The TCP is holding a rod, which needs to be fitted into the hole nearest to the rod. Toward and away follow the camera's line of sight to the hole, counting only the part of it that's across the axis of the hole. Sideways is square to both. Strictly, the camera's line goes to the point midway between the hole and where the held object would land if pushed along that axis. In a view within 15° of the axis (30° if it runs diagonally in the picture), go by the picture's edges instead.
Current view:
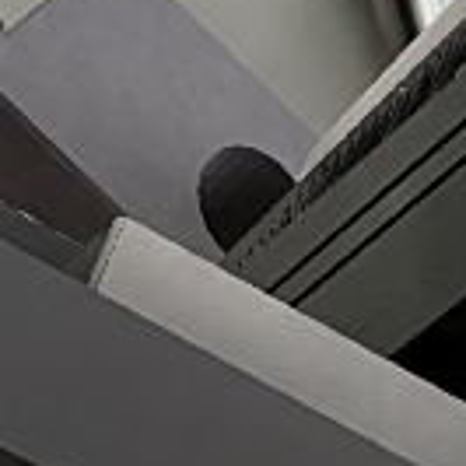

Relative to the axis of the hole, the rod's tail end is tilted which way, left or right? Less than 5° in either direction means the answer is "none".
none
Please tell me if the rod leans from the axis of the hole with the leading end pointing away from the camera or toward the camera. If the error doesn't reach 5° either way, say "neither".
away
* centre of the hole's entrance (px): x=255, y=208
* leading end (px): x=338, y=182
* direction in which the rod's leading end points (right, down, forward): [-0.51, 0.62, 0.60]
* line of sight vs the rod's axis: 44°
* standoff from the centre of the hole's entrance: 6.6 mm
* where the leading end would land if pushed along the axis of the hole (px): x=284, y=237
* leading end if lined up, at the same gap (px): x=308, y=153
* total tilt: 20°
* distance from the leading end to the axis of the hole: 3.2 mm
